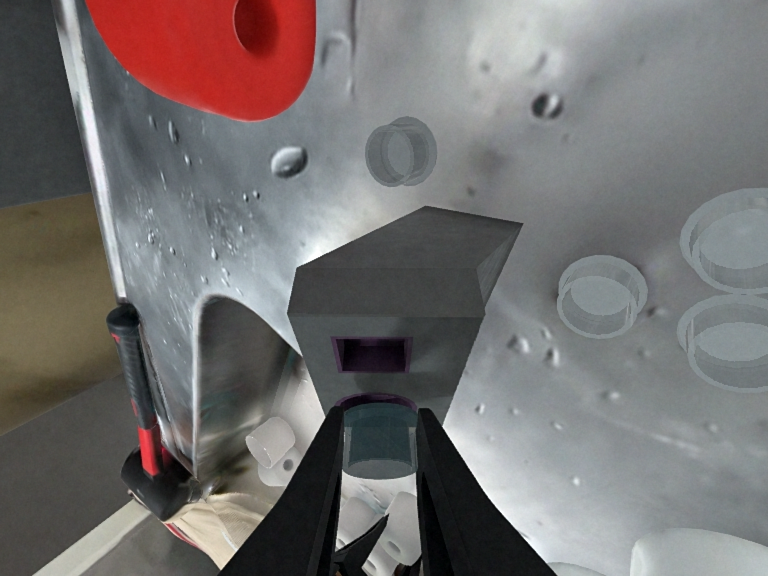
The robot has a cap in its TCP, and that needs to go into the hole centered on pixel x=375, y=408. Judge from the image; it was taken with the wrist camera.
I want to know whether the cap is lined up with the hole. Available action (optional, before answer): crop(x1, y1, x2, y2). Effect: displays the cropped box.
crop(280, 290, 480, 490)
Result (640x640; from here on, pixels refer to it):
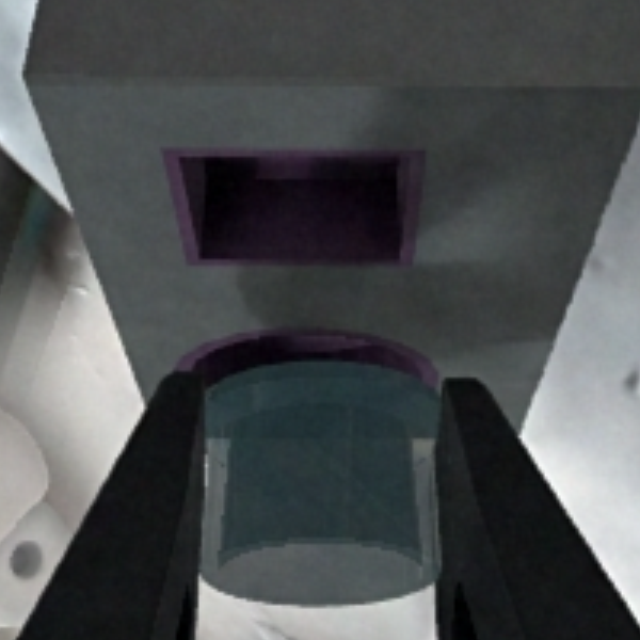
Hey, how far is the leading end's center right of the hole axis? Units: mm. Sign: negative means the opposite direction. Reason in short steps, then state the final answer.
Leading end at (320, 414), hole at (306, 380)
Gap along the axis ≈ 8.7 mm
Pushed straight in, it lands at (321, 318)
Its miss has a component of 14.5 px right
Scale that way ≈ 10.23 px/mm
Offset = 14.5 / 10.23 = 1.4 mm
Answer: 1.4
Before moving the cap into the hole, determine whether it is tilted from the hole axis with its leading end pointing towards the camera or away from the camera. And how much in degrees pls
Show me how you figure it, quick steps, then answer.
If it were straight, the cap would be seen about 71° from end-on
It's seen about 68° from end-on
Its back end leans 71 - 68 = 3° towards the camera, so its leading end points away from the camera
Answer: Away, 3°
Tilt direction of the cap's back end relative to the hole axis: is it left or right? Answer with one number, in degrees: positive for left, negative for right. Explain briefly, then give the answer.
Leading end at (320, 414)
10 mm back along its center line: (320, 535)
If it were straight, that would be at (319, 537)
The difference has a component of 1.4 px right
At about 12.2 px/mm, that's 1.4 / 12.2 = 0.1 mm
Its back end leans asin(0.1 / 10) = 1° that way, so its leading end points left
Answer: -1
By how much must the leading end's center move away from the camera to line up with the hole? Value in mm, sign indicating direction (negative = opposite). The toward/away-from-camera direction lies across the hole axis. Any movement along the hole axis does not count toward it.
15.7
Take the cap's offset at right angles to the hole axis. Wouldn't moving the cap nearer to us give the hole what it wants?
No
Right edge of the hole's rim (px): (423, 381)
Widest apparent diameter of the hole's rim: 234 px
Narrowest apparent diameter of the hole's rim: 85 px
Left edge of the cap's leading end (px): (189, 414)
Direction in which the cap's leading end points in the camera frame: [-0.01, -0.75, 0.67]
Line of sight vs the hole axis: 70°
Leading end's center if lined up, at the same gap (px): (304, 468)
